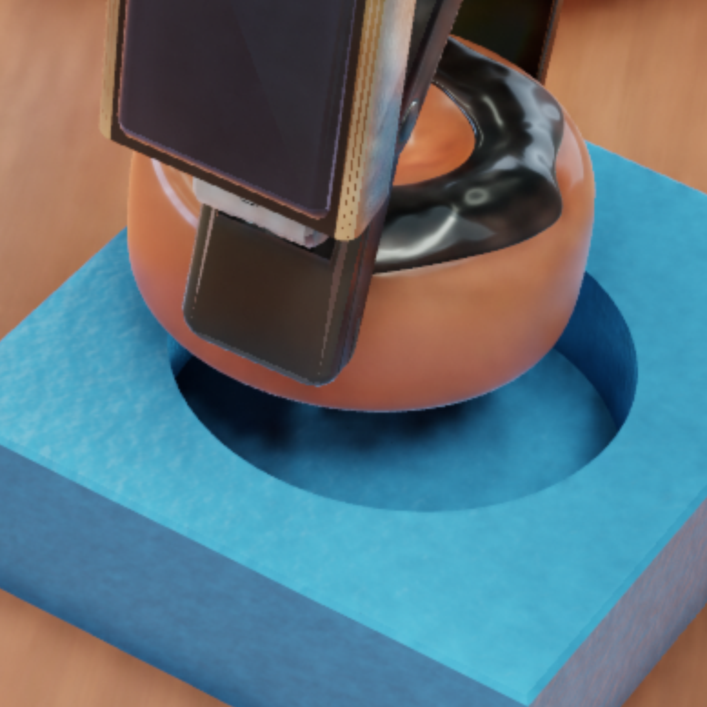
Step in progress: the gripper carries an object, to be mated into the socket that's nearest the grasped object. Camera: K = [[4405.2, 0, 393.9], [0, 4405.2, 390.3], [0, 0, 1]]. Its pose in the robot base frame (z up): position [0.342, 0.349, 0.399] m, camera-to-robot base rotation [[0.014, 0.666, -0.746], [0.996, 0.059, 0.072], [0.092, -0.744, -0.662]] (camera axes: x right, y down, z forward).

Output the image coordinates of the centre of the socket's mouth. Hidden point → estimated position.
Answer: (403, 349)
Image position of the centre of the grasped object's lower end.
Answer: (351, 278)
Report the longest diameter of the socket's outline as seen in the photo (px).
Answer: 472
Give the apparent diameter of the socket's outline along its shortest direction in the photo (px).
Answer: 308
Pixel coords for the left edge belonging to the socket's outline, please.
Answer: (168, 321)
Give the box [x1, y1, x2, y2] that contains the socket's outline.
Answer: [168, 200, 637, 510]
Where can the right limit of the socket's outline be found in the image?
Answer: (637, 377)
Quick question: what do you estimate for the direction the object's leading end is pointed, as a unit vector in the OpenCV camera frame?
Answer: [-0.12, 0.78, 0.62]
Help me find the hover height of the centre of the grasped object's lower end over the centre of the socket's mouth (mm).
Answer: 2
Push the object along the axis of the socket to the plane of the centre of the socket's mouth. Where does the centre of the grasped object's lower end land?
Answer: (349, 288)
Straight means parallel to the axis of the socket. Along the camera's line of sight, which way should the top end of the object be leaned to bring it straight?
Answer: Toward the camera
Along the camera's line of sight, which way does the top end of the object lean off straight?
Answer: Away from the camera
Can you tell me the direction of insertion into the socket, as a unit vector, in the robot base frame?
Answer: [0.00, 0.00, -1.00]
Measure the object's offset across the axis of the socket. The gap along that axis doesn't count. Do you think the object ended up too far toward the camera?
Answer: No
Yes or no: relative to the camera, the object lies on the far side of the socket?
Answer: Yes
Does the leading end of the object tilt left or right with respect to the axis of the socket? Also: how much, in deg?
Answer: 1 degree left
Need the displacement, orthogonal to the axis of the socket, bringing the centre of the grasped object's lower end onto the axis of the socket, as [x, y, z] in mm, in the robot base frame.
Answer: [11.6, 6.9, 0.0]
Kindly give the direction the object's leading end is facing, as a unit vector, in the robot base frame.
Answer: [0.05, -0.03, -1.00]
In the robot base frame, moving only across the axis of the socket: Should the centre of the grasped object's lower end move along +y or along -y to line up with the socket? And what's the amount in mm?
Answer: 7 mm +y
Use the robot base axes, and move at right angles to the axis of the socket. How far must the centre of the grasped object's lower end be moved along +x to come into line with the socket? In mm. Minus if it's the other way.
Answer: 12
